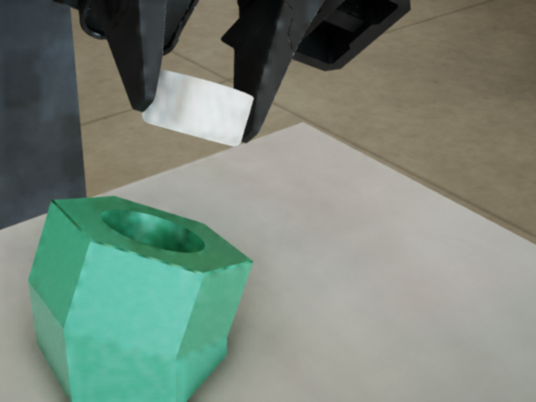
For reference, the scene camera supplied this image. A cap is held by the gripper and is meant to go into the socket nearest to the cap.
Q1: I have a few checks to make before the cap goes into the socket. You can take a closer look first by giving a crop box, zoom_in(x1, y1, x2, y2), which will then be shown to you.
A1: zoom_in(0, 0, 280, 280)
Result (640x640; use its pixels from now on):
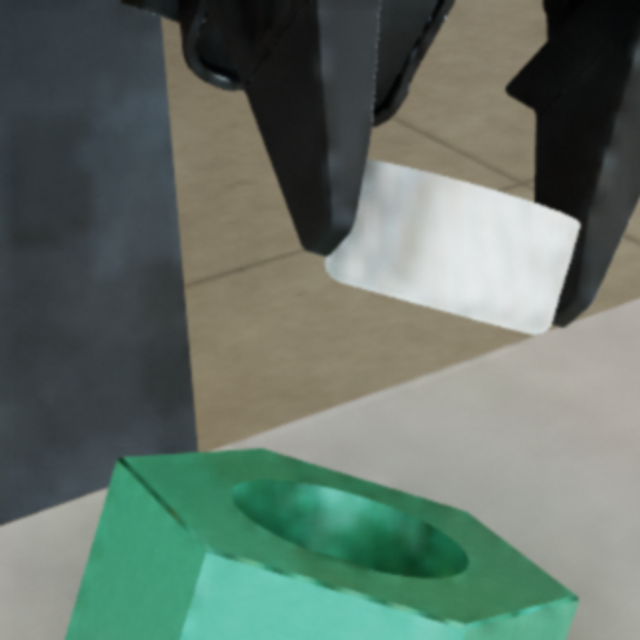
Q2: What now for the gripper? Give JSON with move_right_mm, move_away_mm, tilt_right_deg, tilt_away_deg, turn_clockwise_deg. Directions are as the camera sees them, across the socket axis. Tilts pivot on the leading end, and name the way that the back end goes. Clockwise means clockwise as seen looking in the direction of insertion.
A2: {"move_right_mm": -2.0, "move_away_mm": -8.4, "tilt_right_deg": 3, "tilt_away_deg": -8, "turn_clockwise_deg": 0}
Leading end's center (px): (437, 308)
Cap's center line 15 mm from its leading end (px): (461, 218)
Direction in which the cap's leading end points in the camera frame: [-0.26, 0.96, 0.05]
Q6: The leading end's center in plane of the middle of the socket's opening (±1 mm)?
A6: No
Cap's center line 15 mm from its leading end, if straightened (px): (465, 220)
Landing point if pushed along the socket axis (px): (369, 518)
